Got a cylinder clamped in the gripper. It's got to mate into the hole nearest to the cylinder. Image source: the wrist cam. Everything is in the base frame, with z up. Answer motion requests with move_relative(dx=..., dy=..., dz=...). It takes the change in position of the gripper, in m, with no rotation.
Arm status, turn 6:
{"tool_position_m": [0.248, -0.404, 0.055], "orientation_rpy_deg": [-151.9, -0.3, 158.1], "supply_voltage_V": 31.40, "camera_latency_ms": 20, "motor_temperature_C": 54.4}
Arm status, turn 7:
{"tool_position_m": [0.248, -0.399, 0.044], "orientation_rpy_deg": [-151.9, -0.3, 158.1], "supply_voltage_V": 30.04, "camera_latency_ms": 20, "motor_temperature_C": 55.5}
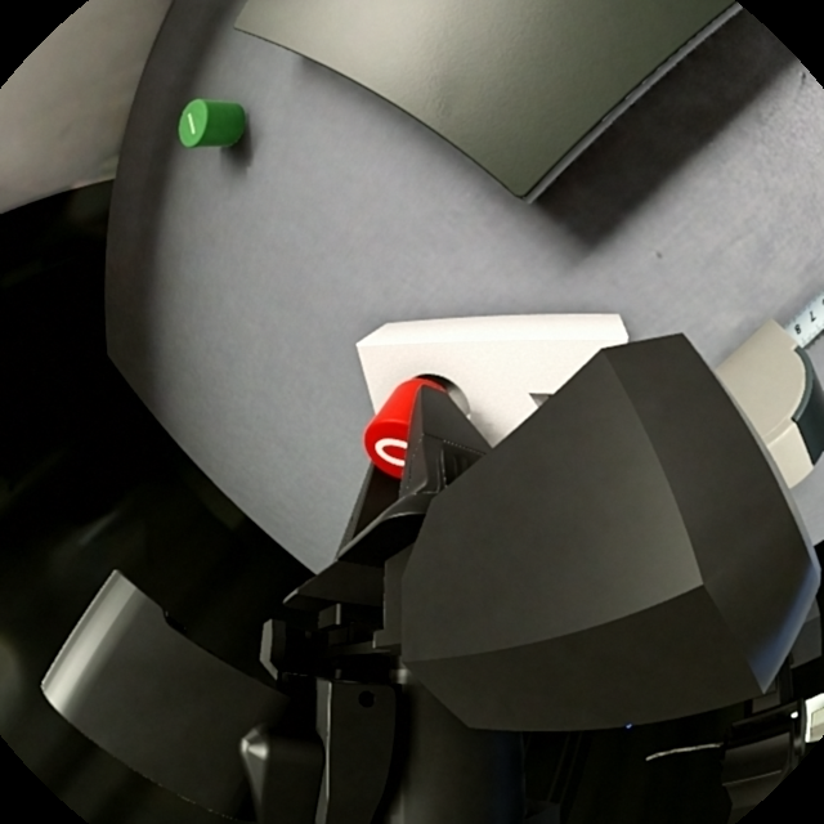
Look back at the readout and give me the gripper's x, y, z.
[0.248, -0.399, 0.044]
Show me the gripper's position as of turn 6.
[0.248, -0.404, 0.055]
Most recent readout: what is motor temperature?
55.5 C
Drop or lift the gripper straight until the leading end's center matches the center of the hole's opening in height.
move_relative(dx=0.000, dy=0.000, dz=-0.007)
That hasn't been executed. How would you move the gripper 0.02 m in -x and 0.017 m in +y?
move_relative(dx=-0.020, dy=0.017, dz=0.000)
